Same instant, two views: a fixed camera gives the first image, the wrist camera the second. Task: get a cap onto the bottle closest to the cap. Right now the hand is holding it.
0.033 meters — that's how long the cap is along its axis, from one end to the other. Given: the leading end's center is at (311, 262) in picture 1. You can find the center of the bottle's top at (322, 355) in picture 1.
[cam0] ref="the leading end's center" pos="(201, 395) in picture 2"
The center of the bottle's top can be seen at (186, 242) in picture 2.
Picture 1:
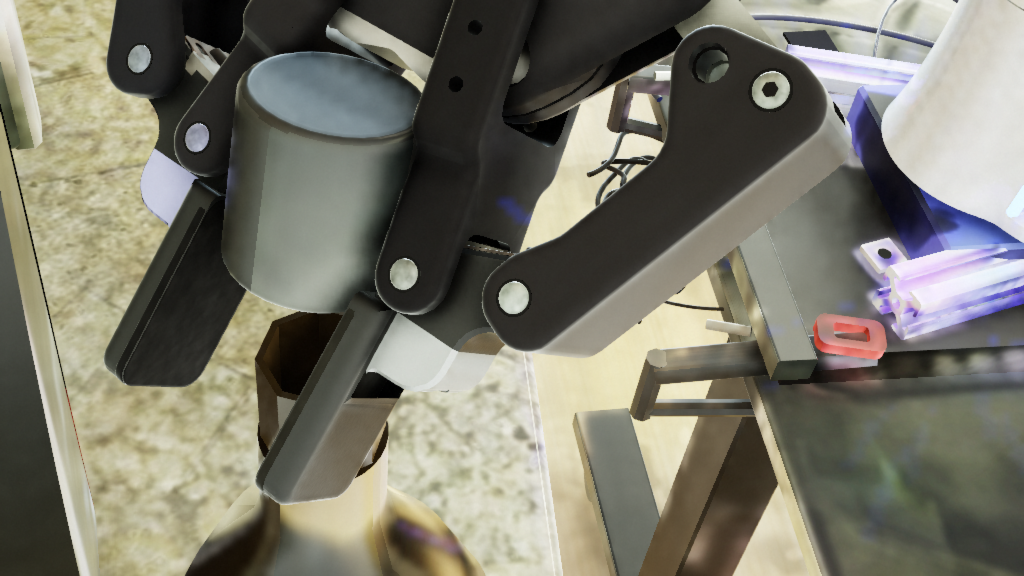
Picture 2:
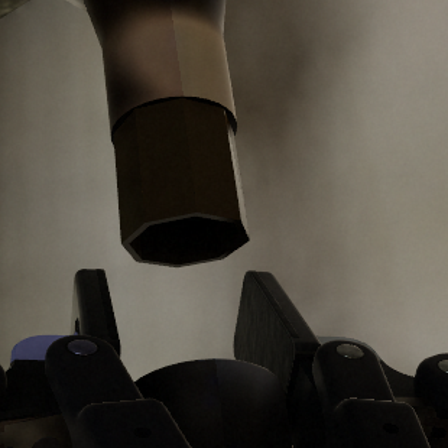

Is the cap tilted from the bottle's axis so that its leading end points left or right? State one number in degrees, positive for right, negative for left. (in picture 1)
-8
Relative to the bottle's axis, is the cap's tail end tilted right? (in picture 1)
yes
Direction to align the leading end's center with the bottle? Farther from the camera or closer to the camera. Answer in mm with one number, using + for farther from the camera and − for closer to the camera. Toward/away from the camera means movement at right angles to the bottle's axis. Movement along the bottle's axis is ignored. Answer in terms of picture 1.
3
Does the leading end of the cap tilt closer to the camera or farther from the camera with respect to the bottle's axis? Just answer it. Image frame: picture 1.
closer
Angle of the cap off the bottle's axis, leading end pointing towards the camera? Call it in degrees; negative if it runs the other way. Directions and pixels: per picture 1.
12
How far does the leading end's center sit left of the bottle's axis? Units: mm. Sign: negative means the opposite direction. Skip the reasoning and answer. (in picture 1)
2
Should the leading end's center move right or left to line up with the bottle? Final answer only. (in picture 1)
right
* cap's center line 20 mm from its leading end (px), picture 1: (326, 163)
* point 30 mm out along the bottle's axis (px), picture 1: (322, 248)
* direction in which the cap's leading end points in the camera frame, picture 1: [-0.21, 0.79, 0.57]
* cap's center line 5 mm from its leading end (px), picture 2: (203, 419)
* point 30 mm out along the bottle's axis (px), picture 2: (200, 392)
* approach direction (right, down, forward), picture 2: [-0.02, -0.91, 0.42]
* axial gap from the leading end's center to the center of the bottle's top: 30 mm
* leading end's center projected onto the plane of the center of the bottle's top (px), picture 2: (187, 249)
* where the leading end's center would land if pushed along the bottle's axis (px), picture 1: (313, 368)
